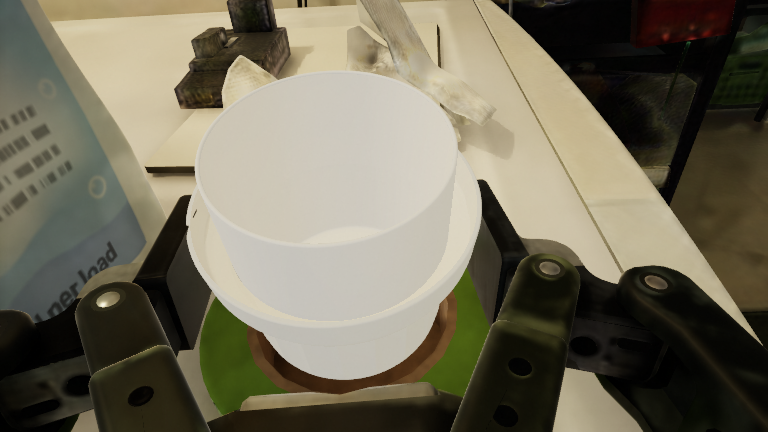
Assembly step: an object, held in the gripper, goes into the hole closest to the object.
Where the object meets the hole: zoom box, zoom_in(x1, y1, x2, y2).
zoom_in(120, 2, 550, 432)
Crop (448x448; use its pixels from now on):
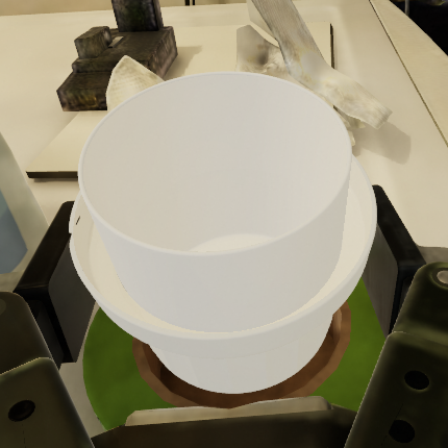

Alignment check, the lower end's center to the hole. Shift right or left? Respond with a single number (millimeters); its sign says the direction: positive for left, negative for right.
-0.2

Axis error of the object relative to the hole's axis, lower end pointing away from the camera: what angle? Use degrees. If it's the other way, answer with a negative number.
+12

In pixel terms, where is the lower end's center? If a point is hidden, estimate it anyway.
[239, 305]

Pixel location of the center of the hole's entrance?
[241, 318]

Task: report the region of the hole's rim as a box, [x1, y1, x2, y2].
[142, 253, 340, 407]

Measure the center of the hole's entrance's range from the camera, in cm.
16.0 cm

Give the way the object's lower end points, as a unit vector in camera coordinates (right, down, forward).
[0.02, 0.65, 0.76]

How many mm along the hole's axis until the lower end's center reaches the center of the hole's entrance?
6.0 mm

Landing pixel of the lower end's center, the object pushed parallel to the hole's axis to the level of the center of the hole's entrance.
[241, 318]

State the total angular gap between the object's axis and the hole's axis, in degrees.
12°
